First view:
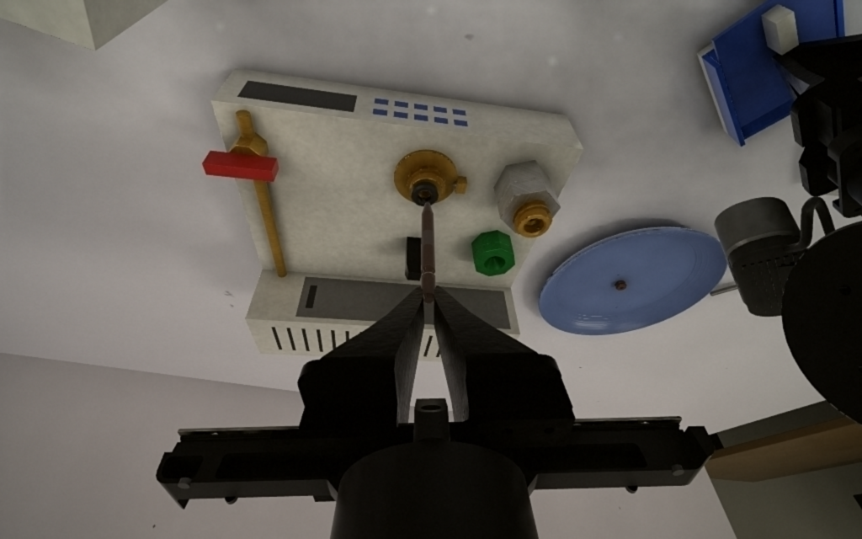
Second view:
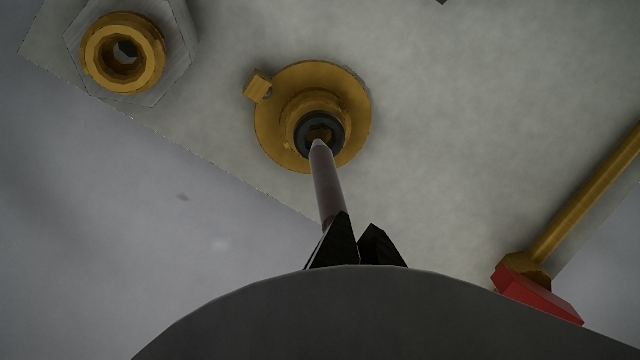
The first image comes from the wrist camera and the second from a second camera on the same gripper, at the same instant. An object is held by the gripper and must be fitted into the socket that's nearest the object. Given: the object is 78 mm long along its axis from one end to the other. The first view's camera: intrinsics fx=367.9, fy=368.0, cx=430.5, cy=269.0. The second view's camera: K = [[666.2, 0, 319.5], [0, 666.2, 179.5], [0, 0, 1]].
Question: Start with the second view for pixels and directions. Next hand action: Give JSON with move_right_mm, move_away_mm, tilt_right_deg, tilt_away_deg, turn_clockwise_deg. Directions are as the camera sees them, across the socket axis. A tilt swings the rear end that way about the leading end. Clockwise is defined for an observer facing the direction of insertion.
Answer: {"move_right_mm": 1.0, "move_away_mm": 1.2, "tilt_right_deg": 1, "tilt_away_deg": -2, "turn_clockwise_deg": 0}
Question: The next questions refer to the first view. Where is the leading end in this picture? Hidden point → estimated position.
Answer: (427,204)
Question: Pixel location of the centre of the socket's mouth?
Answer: (424,197)
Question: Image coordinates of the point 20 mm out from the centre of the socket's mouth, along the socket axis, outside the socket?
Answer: (425,218)
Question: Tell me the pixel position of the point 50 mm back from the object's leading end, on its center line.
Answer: (428,260)
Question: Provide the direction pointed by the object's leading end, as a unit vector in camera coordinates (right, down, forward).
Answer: [-0.01, -0.75, 0.66]
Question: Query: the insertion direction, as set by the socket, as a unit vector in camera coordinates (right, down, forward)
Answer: [-0.03, -0.77, 0.64]
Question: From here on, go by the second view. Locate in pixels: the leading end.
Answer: (317,143)
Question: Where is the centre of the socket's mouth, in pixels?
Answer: (319,138)
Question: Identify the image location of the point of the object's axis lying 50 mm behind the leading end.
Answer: (333,213)
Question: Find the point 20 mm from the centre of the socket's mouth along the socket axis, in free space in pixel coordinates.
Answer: (325,160)
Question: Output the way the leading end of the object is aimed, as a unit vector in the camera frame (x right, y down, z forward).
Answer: [-0.09, -0.43, 0.90]
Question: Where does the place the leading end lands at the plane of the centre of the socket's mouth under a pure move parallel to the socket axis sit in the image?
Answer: (315,136)
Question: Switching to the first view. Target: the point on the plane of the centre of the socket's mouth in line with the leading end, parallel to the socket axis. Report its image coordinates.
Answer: (427,197)
